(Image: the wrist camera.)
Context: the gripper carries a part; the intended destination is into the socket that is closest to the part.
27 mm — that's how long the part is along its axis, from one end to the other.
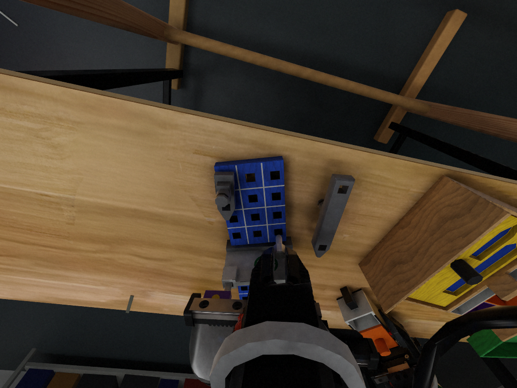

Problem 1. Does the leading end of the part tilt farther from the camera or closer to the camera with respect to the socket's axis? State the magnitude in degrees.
0°
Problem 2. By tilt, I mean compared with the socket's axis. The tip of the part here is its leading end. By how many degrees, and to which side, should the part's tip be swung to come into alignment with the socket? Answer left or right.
4 degrees, left
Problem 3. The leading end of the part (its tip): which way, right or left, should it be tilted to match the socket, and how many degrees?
Left, 4°
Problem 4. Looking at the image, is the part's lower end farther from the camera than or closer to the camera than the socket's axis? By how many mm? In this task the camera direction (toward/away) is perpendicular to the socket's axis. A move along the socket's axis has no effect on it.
2.5 mm farther
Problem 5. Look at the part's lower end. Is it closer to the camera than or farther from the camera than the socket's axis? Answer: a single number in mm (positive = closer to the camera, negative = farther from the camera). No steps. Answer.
-2.5
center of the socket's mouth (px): (278, 232)
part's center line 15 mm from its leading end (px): (279, 246)
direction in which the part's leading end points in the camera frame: [0.05, -0.53, 0.85]
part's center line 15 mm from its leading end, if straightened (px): (280, 246)
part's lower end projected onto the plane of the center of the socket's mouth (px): (278, 233)
